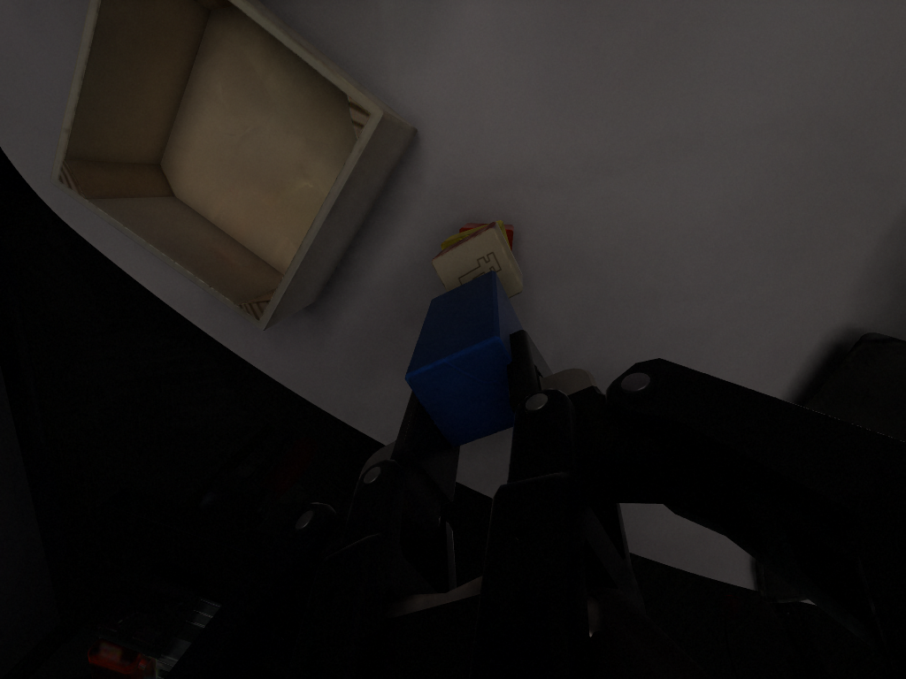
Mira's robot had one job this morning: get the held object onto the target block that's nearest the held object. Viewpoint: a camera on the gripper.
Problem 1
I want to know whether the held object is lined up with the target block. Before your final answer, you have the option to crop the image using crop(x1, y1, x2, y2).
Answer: crop(330, 190, 600, 460)
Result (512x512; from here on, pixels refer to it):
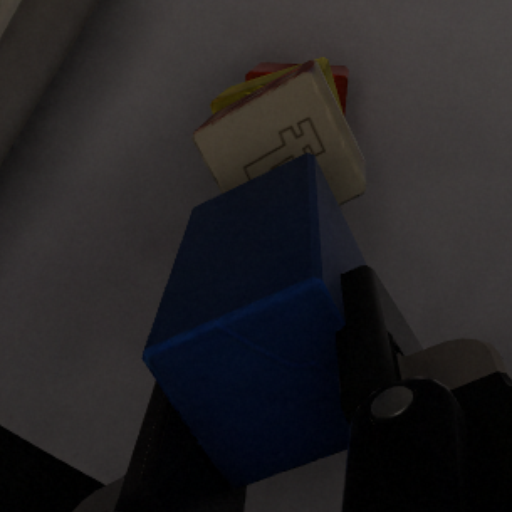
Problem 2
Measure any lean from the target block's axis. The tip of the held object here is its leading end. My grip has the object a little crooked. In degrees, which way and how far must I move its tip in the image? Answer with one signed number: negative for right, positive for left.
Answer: -6°
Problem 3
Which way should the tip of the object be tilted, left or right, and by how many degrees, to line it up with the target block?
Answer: Right, 6 degrees
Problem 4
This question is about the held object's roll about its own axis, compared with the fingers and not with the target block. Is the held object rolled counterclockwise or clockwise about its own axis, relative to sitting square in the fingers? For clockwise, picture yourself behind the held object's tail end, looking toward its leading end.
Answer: Clockwise
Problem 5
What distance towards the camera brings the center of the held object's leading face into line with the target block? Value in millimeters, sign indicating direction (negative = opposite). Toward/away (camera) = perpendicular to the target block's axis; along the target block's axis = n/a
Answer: 13
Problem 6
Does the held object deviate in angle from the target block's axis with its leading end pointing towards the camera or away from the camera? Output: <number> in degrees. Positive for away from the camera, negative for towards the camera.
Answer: -4
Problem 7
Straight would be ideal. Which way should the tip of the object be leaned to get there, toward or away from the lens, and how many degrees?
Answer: Away from the lens, 4°
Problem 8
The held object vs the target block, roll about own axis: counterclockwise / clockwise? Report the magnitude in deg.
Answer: Clockwise, 1°
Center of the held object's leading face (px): x=279, y=237
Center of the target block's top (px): x=278, y=163
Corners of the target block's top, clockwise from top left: x=187, y=134, x=308, y=68, x=369, y=193, x=251, y=249
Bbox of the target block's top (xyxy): [187, 68, 369, 249]
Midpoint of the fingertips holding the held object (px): x=291, y=359
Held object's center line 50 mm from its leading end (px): x=272, y=364
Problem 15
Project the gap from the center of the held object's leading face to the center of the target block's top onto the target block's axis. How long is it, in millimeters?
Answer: Can't tell exactly when looking along the axis: about 0 to 17 mm. A look from the side would settle it.
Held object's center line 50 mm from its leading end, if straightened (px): x=248, y=338
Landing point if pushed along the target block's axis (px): x=282, y=227
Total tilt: 7°
